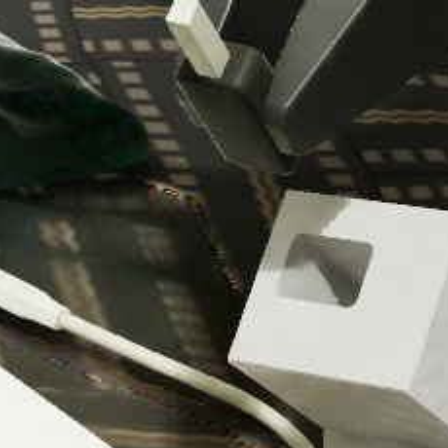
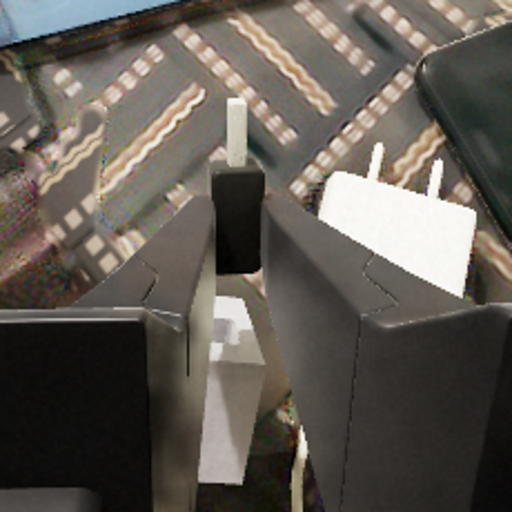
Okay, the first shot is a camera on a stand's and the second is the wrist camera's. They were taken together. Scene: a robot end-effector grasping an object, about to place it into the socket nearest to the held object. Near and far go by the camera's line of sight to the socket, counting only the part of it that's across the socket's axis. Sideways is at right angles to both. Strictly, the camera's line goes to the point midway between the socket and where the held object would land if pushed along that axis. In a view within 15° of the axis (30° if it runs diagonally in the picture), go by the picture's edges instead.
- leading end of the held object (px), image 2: [234, 267]
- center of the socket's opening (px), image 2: [209, 328]
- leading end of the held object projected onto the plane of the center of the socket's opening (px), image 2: [218, 353]
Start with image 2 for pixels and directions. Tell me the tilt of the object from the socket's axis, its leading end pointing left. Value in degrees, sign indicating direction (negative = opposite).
-9
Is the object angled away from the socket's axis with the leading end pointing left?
no
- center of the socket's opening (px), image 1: [324, 269]
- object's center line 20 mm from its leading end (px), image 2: [236, 181]
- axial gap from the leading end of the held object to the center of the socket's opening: 21 mm
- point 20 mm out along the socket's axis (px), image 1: [256, 214]
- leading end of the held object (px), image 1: [269, 151]
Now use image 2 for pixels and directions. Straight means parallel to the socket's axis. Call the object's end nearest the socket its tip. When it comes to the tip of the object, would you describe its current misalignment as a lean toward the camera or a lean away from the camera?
Away
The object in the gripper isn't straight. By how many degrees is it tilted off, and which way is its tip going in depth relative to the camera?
9°, tip away from the camera
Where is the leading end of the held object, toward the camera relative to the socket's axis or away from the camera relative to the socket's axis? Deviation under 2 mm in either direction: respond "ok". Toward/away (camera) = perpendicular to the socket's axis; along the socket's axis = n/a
toward
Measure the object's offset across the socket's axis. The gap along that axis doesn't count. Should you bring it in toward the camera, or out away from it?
Out away from it
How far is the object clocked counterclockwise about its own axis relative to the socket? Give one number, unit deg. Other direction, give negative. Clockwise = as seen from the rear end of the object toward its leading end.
0
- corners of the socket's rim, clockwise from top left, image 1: [295, 232], [376, 243], [354, 309], [273, 295]
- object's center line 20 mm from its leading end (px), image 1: [224, 76]
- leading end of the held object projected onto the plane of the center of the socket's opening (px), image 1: [339, 211]
